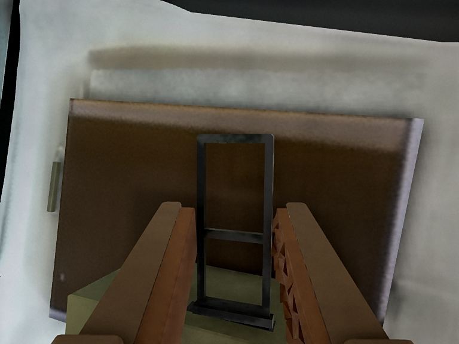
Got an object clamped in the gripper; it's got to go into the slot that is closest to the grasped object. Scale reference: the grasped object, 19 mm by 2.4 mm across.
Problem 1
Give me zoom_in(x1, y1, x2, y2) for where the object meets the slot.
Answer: zoom_in(90, 64, 370, 344)
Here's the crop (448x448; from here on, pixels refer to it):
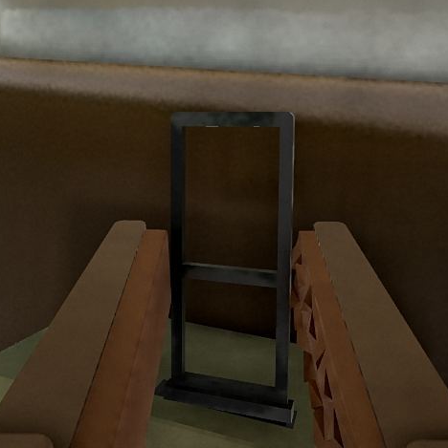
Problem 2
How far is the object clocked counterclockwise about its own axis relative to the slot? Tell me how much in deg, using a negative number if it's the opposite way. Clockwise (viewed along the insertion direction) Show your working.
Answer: Across its leading end, its midline runs from (166, 394) to (292, 418)
Matched to the slot, that would run from (166, 395) to (292, 417)
So it's rolled about 1° clockwise
So: -1
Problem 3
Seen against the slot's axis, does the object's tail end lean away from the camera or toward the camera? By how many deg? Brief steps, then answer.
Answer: Leading end at (226, 406)
30 mm back along its center line: (228, 202)
If it were straight, that would be at (246, 201)
The difference has a component of 1.2 px toward the camera
At about 0.72 px/mm, that's 1.2 / 0.72 = 1.7 mm
Its tail end leans asin(1.7 / 30) = 3° that way, so its leading end points away from the camera
So: toward, 3°
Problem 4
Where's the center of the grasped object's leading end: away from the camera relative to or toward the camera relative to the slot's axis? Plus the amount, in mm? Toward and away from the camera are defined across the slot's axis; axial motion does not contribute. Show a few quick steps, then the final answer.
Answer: Leading end at (226, 406), slot at (223, 402)
Gap along the axis ≈ 4.7 mm
Pushed straight in, it lands at (224, 437)
Its miss has a component of 34.5 px toward the camera
Scale that way ≈ 3.63 px/mm
Offset = 34.5 / 3.63 = 9.5 mm
So: toward, 9.5 mm
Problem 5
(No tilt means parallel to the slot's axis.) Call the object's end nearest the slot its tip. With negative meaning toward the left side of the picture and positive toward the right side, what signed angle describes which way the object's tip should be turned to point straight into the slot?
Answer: -5°
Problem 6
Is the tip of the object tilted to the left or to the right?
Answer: The tip is tilted to the right.
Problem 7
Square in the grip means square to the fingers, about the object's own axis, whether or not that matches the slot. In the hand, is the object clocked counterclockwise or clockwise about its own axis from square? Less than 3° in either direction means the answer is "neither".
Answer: clockwise
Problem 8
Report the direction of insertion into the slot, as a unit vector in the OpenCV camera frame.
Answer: [-0.09, 0.99, 0.04]
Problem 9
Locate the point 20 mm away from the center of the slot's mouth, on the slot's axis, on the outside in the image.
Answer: (234, 283)
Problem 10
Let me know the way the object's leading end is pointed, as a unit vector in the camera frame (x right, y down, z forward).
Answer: [-0.01, 1.00, 0.09]
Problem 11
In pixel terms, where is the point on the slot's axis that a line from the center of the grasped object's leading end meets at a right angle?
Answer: (225, 375)
